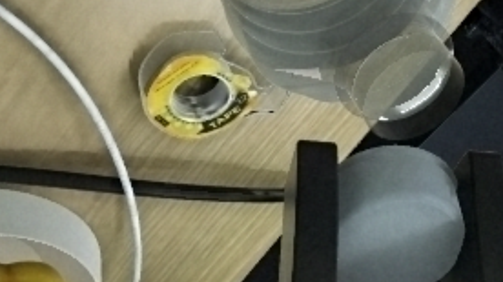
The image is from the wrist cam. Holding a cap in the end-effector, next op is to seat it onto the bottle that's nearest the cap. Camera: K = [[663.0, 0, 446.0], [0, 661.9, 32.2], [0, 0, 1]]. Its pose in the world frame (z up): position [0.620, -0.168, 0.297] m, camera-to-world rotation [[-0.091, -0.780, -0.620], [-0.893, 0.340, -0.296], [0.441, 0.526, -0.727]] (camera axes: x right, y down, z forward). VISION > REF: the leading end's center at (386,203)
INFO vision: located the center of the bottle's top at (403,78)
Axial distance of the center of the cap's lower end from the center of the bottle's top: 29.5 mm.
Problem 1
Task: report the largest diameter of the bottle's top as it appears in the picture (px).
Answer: 107

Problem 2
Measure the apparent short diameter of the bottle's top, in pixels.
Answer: 76

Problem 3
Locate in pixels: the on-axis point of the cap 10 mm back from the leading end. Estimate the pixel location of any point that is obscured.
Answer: (393,240)

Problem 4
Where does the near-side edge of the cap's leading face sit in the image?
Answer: (356,152)

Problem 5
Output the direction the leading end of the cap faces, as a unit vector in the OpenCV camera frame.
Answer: [-0.20, -0.48, 0.85]

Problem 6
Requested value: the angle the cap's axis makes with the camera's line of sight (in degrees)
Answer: 44

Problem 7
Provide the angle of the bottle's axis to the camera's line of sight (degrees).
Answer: 44

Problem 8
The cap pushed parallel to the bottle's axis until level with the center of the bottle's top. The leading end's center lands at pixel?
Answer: (338,112)

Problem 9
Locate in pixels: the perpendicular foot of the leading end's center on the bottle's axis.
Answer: (460,161)

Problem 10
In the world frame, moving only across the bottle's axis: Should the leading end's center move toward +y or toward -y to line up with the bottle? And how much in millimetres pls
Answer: 17 mm -y

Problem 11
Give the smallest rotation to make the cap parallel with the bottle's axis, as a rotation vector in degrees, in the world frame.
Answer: [14, -8, 0]

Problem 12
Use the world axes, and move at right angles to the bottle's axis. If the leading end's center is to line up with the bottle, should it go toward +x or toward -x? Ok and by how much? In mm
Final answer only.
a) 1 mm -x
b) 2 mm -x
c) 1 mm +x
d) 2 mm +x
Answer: d

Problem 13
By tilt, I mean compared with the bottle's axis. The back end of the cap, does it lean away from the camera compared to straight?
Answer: No

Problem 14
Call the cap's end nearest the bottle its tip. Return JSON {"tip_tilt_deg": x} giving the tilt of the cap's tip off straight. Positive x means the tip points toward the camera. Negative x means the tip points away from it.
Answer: {"tip_tilt_deg": -11}

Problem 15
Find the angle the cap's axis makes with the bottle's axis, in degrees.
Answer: 16
